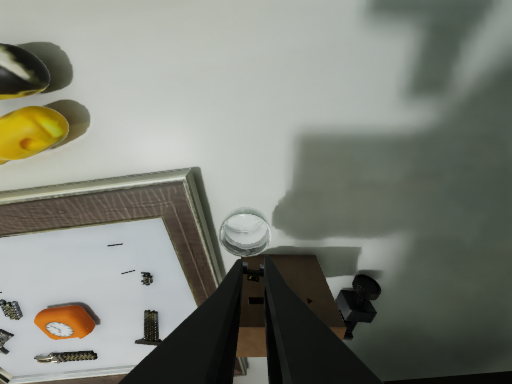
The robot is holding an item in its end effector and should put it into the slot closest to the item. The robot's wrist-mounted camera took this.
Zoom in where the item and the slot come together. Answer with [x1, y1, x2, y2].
[200, 230, 300, 330]
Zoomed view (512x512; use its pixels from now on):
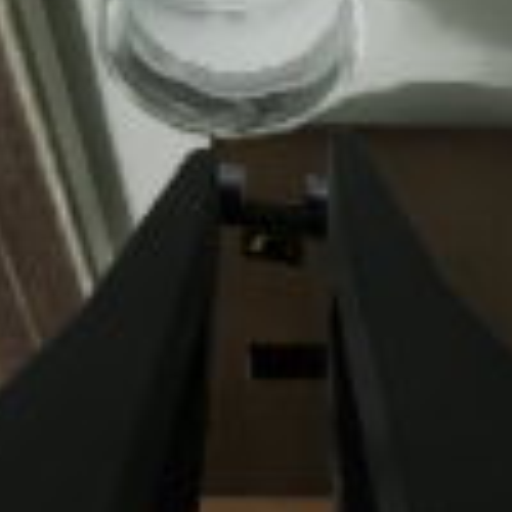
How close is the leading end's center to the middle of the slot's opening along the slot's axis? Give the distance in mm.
19.6 mm
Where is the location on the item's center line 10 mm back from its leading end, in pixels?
(273, 192)
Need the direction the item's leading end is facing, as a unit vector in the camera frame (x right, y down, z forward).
[-0.01, 0.92, 0.40]
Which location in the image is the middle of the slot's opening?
(310, 362)
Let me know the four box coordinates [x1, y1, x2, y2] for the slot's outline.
[248, 344, 373, 380]
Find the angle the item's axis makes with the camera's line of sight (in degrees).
41 degrees
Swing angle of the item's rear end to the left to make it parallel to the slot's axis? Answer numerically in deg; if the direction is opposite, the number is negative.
0
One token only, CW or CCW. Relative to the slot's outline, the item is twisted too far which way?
CW
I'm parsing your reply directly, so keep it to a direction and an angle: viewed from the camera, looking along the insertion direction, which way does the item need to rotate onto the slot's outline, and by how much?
counterclockwise 10°
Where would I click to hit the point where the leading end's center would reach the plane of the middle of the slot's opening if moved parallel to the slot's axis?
(271, 374)
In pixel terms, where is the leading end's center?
(273, 258)
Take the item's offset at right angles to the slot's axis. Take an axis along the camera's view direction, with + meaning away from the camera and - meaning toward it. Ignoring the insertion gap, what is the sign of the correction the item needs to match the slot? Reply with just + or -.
+
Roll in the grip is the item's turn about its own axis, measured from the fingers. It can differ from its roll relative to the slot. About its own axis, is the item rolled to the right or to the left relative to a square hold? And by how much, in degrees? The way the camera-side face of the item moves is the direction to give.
left, 9 degrees
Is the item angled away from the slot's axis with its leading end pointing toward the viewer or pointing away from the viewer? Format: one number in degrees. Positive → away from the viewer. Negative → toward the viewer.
0
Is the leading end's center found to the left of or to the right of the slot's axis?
left
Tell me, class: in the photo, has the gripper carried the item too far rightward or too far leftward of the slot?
It has carried it too far leftward.
